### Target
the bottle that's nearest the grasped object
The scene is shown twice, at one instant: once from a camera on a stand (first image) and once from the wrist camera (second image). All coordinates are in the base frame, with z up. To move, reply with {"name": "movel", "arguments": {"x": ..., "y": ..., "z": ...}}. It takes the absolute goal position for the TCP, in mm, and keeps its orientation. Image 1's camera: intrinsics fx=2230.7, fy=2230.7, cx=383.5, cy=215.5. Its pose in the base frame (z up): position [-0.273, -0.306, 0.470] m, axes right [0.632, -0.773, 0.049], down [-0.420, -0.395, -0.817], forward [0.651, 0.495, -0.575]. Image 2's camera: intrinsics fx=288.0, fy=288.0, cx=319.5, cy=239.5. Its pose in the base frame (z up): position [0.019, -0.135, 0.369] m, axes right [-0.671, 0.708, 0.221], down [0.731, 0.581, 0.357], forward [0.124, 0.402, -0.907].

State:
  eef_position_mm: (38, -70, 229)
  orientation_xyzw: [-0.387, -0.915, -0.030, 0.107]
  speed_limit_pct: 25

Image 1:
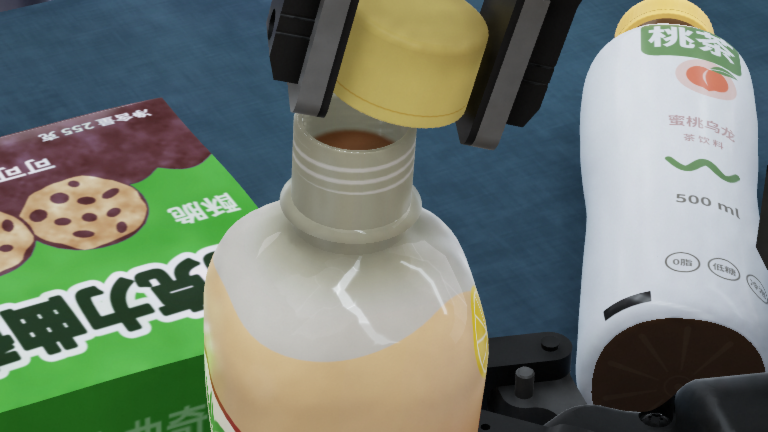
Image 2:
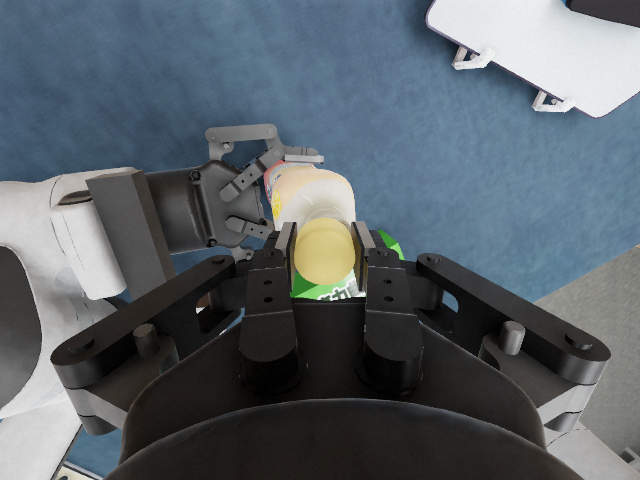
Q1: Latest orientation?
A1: [-0.387, -0.915, -0.030, 0.107]
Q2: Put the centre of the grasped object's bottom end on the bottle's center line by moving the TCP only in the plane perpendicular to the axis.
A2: {"name": "movel", "arguments": {"x": 34, "y": -64, "z": 229}}
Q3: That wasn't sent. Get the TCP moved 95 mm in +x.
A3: {"name": "movel", "arguments": {"x": 133, "y": -70, "z": 229}}
